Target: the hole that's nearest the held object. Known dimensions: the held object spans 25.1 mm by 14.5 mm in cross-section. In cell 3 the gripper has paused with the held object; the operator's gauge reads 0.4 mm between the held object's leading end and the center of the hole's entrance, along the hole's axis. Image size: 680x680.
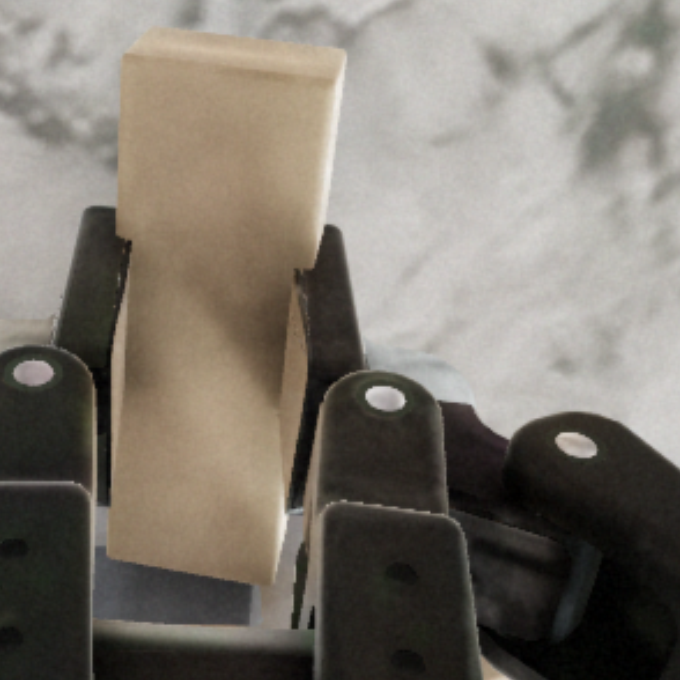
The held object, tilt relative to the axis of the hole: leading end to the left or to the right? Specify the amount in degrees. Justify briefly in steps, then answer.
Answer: Leading end at (197, 544)
50 mm back along its center line: (221, 244)
If it were straight, that would be at (218, 249)
The difference has a component of 2.9 px to the right
At about 7.74 px/mm, that's 2.9 / 7.74 = 0.4 mm
Its back end leans asin(0.4 / 50) = 0° that way
Answer: 0 degrees
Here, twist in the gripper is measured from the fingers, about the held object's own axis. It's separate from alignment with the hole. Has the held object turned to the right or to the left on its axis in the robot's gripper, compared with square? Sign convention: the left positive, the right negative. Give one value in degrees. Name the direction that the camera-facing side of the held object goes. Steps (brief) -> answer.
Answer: Across its leading end, its midline runs from (117, 530) to (279, 559)
Square in the fingers, that would run from (115, 539) to (280, 549)
So it's rolled about 10° to the left
Answer: +10
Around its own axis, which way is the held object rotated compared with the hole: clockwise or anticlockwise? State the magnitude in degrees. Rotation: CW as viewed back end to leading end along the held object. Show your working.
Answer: Across its leading end, its midline runs from (117, 530) to (279, 559)
Matched to the hole, that would run from (114, 541) to (280, 547)
So it's rolled about 13° clockwise
Answer: 13 degrees clockwise
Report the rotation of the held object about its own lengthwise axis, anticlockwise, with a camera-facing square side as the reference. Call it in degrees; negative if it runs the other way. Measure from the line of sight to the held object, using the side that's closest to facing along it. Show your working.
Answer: Across its leading end, its midline runs from (117, 530) to (279, 559)
Square to the camera, that would run from (115, 537) to (280, 551)
So it's rolled about 9° clockwise
Answer: -9
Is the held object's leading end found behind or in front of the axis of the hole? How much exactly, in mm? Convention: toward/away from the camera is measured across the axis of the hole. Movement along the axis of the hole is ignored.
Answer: 8.6 mm behind
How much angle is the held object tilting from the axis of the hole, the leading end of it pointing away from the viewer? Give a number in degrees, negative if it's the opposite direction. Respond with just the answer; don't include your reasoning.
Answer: -2
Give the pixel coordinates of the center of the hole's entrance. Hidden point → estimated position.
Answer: (169, 584)
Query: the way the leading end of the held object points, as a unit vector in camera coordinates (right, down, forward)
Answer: [-0.07, 0.86, 0.51]
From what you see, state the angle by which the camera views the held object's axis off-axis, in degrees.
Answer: 51
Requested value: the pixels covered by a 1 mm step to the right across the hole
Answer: 6.9
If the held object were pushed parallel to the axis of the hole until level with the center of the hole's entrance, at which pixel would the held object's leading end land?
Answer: (197, 546)
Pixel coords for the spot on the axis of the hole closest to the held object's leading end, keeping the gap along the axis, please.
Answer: (169, 582)
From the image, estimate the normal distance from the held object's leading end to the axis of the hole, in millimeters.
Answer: 9.4
